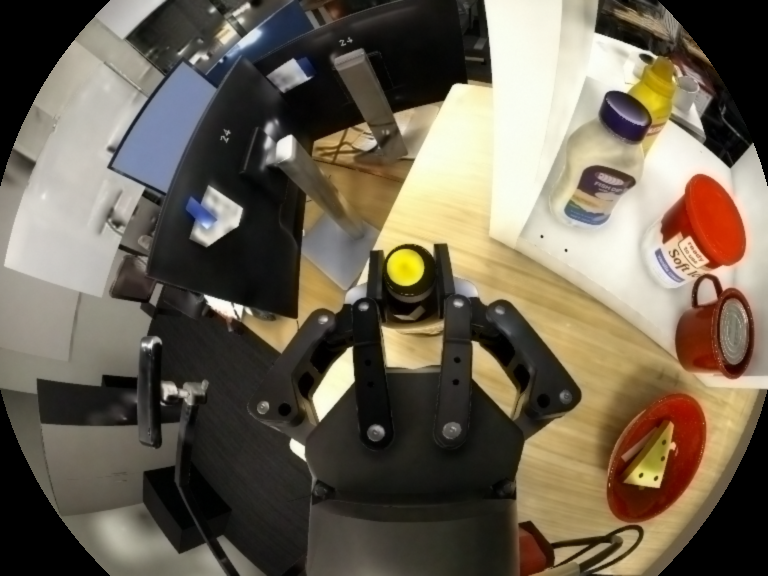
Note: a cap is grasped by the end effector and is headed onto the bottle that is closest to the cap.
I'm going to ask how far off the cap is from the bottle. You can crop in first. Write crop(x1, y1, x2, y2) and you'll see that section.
crop(380, 240, 480, 340)
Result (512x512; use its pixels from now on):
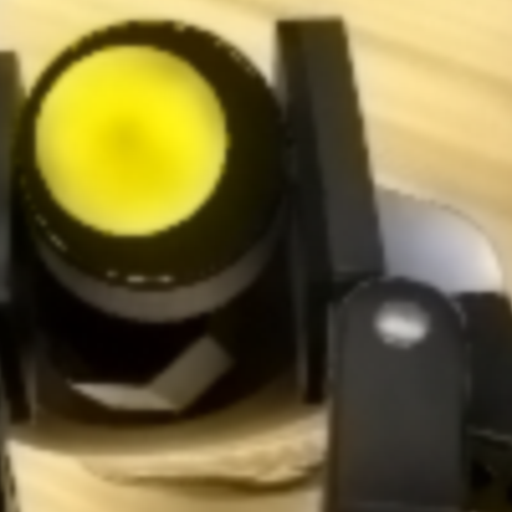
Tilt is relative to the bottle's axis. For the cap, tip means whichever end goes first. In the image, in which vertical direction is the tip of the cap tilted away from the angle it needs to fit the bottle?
Up
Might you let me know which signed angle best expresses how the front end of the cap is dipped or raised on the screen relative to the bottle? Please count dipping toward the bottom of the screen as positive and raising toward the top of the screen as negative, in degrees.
-9°
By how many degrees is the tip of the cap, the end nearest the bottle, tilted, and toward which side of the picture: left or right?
11° to the left
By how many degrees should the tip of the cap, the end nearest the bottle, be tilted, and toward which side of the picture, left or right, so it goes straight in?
11° to the right
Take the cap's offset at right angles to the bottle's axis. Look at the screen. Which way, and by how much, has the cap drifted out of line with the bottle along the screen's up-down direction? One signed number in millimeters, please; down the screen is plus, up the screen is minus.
-9.4 mm
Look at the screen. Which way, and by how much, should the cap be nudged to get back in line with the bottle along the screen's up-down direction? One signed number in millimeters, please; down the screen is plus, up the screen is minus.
+9.4 mm
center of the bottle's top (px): [115, 290]
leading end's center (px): [156, 187]
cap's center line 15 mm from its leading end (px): [153, 168]
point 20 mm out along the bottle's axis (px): [72, 253]
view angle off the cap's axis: 8 degrees
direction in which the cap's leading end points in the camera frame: [0.11, 0.10, 0.99]
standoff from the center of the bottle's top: 12.2 mm
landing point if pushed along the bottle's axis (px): [176, 213]
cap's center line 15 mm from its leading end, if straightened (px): [126, 149]
